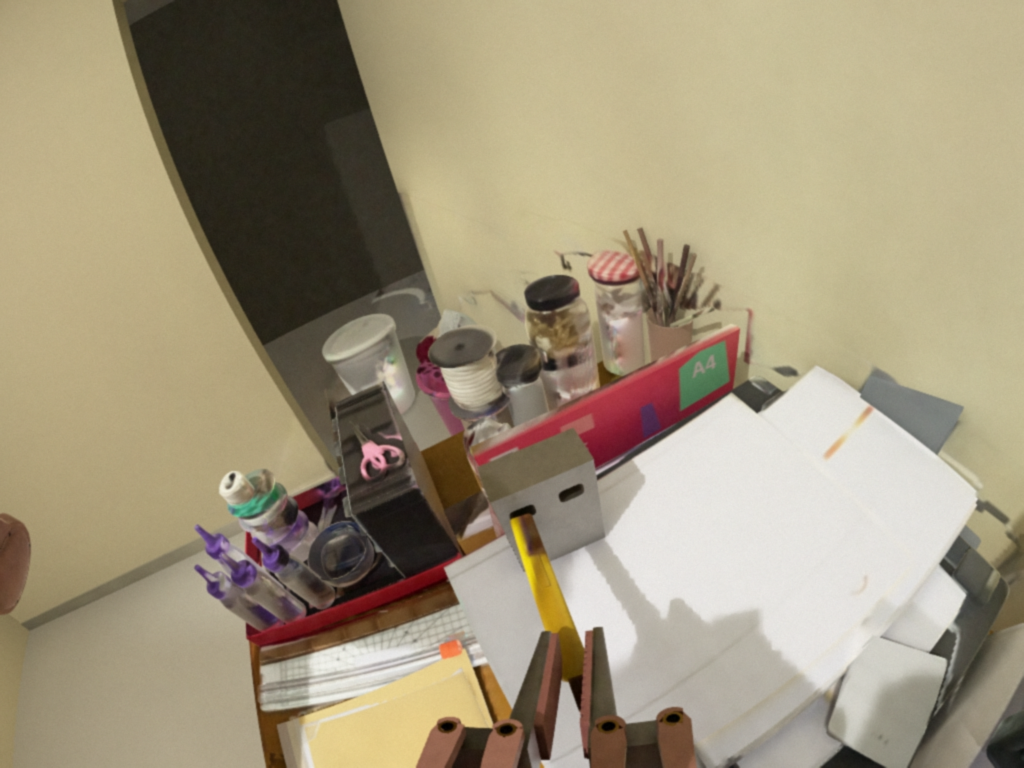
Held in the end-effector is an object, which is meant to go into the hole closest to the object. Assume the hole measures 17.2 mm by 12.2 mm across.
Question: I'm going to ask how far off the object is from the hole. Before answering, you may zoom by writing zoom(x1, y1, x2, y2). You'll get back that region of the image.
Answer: zoom(470, 480, 590, 600)
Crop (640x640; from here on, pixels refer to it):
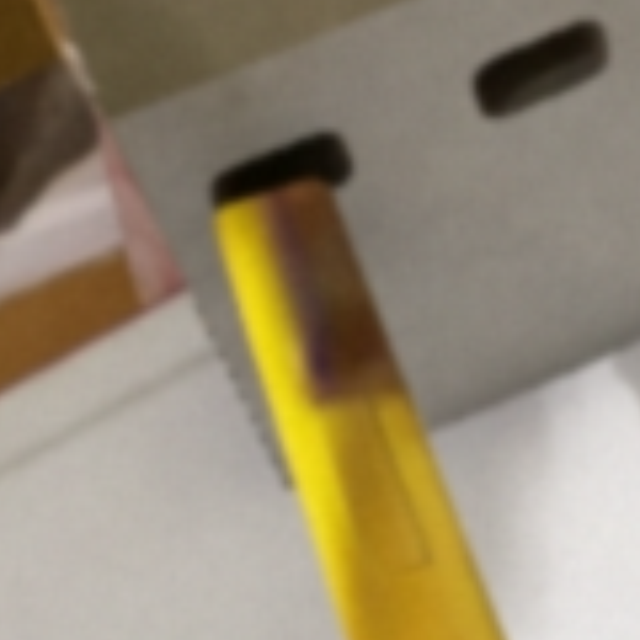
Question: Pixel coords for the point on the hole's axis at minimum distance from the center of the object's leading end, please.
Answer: (307, 238)
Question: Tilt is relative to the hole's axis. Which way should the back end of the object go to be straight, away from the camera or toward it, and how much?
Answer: Away from the camera, 12 degrees.
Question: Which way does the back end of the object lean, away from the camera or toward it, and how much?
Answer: Toward the camera, 12 degrees.
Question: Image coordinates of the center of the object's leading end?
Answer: (272, 208)
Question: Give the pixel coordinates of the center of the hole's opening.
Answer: (282, 179)
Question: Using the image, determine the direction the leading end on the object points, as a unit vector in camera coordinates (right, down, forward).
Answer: [-0.20, -0.38, 0.90]
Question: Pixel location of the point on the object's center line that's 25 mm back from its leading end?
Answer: (324, 357)
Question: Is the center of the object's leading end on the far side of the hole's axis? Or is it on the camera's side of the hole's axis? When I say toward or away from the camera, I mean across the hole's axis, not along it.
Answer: Camera's side
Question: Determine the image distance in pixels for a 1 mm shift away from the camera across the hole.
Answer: 4.9
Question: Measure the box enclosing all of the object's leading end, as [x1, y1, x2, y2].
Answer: [216, 172, 328, 244]
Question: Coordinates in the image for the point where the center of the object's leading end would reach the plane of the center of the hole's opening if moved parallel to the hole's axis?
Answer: (247, 148)
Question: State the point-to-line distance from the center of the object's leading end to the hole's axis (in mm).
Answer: 8.7
